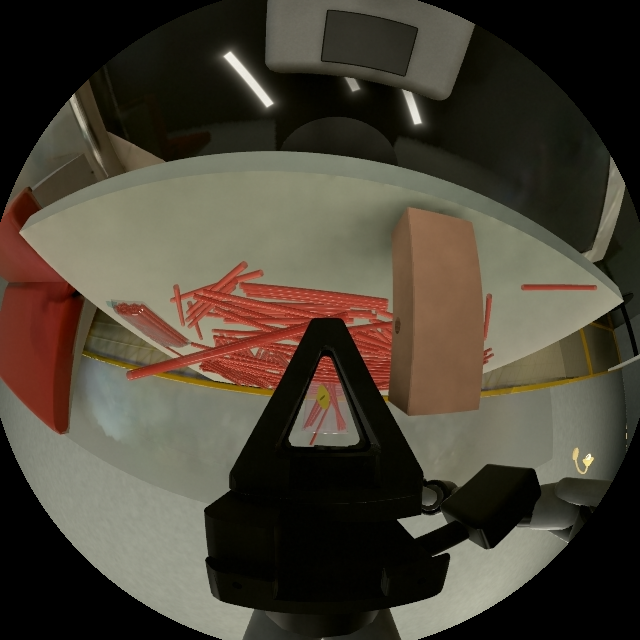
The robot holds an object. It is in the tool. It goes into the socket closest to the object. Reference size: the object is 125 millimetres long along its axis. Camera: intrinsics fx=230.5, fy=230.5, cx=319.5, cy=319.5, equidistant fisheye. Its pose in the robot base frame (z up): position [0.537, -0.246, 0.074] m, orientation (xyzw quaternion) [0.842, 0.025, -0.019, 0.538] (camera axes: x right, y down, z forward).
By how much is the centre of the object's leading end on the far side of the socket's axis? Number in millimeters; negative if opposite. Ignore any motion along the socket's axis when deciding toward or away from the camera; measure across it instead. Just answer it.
+1.8

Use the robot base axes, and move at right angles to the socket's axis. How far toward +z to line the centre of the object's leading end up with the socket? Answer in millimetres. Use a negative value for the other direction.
+3.2

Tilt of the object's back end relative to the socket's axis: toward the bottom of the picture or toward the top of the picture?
Down

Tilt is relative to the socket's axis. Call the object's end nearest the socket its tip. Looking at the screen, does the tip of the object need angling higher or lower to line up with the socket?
Lower

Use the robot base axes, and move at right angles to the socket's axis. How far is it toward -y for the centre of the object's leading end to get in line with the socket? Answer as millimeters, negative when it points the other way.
-0.4

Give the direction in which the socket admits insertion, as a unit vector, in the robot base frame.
[1.00, 0.00, 0.00]

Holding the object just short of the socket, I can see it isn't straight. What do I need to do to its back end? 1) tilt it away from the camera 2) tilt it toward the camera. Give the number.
1

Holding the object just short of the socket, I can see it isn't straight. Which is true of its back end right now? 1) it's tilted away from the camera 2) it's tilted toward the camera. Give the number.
2

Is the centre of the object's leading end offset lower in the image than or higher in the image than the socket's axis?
Higher

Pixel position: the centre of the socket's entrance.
[397, 325]

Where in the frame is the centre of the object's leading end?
[347, 316]

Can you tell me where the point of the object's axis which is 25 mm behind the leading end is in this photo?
[297, 330]

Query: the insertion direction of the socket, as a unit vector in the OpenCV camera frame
[1.00, 0.06, 0.00]

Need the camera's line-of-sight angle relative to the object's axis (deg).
76

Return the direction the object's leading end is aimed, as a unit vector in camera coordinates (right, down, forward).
[0.96, -0.26, 0.13]

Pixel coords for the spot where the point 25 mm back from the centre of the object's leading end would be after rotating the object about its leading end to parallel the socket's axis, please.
[295, 313]

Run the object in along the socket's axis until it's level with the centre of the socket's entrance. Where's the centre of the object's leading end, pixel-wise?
[396, 319]
